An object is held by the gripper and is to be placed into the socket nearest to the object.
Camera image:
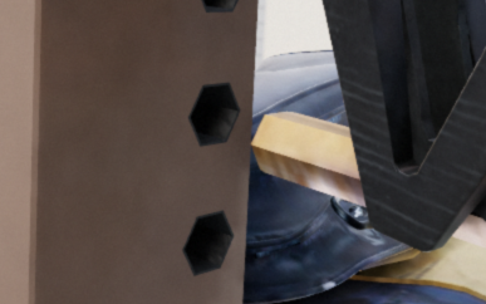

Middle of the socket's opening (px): (214, 114)
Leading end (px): (270, 139)
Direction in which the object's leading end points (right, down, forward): [-0.73, -0.16, 0.66]
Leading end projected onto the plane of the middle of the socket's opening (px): (199, 121)
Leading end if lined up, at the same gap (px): (285, 131)

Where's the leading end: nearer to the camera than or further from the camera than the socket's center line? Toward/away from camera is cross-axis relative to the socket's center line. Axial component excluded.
Nearer

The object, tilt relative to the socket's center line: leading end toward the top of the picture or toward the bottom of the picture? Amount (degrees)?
2 degrees up
